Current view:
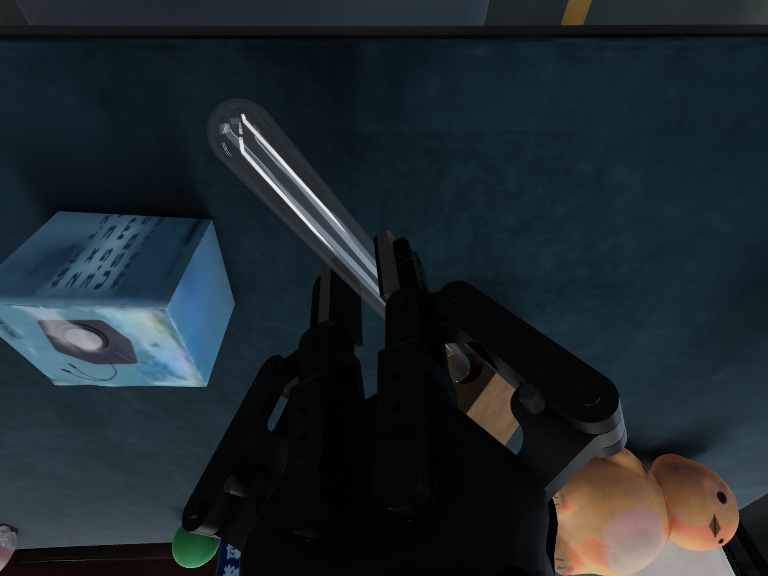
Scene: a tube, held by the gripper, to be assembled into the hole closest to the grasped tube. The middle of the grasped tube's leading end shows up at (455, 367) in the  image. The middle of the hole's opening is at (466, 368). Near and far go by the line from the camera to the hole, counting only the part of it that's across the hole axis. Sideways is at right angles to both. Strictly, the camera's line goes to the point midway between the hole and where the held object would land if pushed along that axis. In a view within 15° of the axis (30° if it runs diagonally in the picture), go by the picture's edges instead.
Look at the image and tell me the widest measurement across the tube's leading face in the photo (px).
31

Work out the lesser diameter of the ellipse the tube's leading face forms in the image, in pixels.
28

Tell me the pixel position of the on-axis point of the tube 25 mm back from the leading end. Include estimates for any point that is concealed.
(441, 352)

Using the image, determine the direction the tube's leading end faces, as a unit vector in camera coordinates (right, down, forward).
[0.46, 0.51, 0.73]

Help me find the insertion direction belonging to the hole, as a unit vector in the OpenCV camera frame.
[0.53, 0.61, 0.59]

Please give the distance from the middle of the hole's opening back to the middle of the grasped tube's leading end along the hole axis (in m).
0.014

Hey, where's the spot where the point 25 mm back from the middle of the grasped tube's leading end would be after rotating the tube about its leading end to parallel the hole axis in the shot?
(437, 347)

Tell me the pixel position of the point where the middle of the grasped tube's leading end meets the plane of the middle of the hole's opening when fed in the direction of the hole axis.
(464, 378)

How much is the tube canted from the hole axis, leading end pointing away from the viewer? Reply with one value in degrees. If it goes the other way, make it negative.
10

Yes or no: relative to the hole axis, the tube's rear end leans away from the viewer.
No

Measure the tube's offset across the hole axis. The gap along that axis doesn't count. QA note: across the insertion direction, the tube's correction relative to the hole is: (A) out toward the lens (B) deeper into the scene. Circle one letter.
B

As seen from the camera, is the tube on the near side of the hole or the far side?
near
